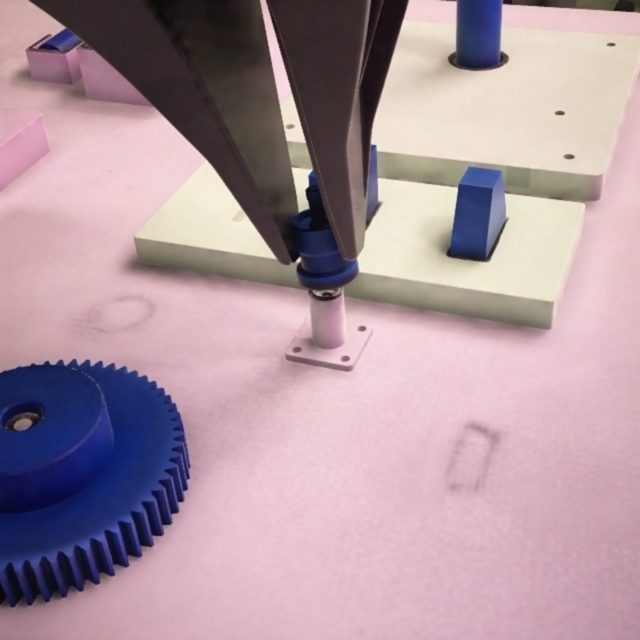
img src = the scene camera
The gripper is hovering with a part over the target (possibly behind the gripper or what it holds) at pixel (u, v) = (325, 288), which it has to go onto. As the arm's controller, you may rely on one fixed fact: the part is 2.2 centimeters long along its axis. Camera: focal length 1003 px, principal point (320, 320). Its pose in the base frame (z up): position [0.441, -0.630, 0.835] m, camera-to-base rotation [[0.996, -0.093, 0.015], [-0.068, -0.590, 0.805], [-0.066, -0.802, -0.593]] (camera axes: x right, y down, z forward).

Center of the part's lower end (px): (328, 276)
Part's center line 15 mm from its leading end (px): (318, 216)
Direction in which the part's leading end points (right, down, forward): [0.16, 0.86, 0.48]
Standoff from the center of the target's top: 6 mm
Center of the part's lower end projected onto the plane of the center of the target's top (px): (330, 299)
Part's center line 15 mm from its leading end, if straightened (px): (324, 220)

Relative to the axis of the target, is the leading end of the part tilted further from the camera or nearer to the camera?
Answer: Nearer

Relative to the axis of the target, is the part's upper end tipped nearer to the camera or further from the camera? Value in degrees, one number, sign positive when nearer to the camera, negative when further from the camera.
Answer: -8

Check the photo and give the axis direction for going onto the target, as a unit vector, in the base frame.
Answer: [0.00, 0.00, -1.00]

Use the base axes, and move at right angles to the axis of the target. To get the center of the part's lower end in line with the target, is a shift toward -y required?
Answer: No

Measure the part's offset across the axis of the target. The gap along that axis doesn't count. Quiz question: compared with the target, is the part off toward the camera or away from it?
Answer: Toward it

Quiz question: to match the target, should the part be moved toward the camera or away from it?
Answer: Away from it

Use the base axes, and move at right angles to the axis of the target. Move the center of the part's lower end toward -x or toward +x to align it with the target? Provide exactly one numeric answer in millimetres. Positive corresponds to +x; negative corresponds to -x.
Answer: -1

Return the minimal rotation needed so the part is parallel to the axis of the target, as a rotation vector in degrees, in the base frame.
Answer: [8, 5, 0]

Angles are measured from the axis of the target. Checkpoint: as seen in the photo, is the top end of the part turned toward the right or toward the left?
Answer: left

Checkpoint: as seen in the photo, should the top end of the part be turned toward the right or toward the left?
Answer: right
